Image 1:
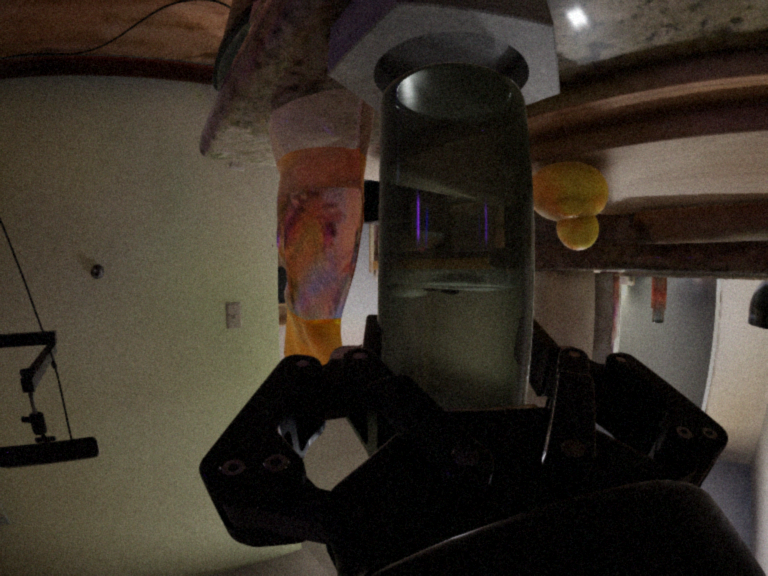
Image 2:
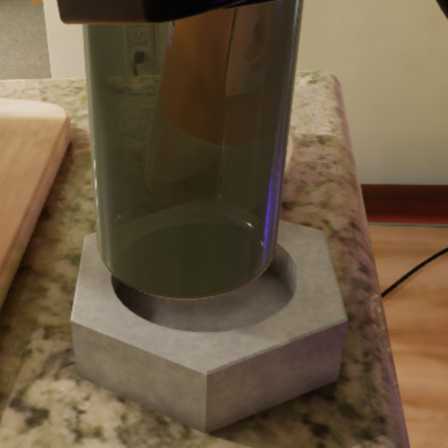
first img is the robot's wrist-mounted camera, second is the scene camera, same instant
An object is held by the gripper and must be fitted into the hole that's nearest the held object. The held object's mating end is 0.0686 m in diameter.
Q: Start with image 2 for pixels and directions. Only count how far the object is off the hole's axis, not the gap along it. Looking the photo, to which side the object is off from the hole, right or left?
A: Left

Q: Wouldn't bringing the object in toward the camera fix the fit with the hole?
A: Yes

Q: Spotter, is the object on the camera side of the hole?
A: No

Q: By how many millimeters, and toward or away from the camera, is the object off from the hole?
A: 7.3 mm away from the camera.
